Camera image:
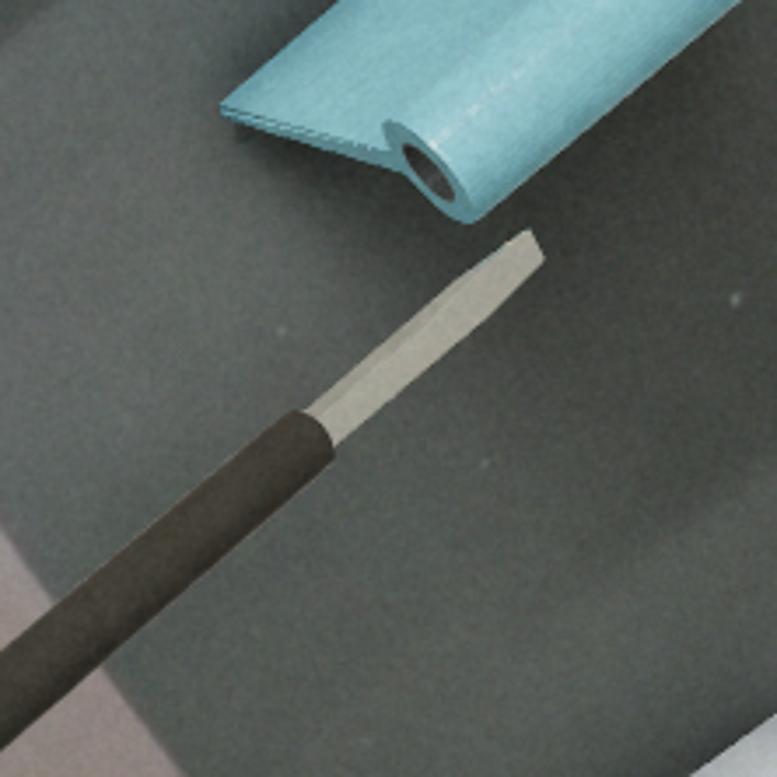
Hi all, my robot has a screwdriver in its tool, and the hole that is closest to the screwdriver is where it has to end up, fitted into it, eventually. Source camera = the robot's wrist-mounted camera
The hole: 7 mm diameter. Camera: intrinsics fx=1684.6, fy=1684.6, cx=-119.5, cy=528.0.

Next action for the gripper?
Tilt the screwdriver's back end 17° to the far side, pivoting on its leading end. Move the screwdriver 11.7 mm toward the top of the picture and 13.6 mm to the far side. Then guide it straight in.
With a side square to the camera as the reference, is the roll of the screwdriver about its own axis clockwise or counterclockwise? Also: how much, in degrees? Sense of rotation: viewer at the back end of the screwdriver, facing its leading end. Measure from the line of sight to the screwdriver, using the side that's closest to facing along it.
Clockwise, 26°
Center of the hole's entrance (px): (428, 172)
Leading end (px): (535, 244)
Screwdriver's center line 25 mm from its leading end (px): (340, 410)
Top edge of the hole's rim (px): (404, 146)
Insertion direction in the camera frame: [0.76, -0.64, -0.10]
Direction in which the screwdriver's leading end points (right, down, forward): [0.76, -0.62, 0.20]
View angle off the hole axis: 75°
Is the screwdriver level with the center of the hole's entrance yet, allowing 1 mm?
Yes
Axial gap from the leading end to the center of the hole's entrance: 0.8 mm
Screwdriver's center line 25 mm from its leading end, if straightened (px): (319, 423)
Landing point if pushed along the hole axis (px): (542, 238)
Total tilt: 17°
